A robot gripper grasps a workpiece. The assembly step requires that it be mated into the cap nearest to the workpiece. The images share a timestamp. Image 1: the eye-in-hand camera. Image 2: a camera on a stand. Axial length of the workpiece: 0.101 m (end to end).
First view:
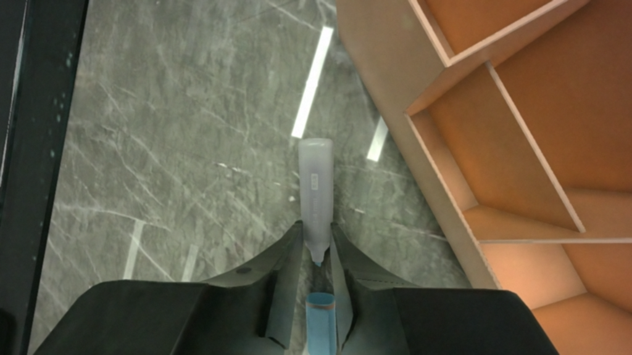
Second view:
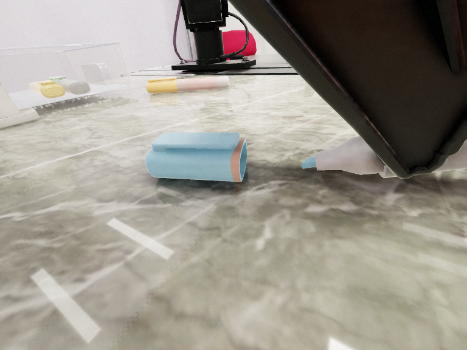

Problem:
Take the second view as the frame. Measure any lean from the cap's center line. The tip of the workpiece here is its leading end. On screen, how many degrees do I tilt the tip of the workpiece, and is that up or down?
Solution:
11°, up
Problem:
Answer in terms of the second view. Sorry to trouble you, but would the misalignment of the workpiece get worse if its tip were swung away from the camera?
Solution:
Yes
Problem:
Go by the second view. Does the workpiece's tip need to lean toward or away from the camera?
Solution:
It needs to lean toward the camera.
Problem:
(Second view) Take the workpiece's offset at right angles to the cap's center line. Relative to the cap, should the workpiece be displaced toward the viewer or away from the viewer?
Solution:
Toward the viewer
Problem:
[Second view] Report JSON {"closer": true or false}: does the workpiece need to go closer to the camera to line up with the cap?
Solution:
{"closer": true}
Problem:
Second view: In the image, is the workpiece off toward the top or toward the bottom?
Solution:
Bottom
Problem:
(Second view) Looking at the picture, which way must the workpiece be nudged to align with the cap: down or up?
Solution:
Up
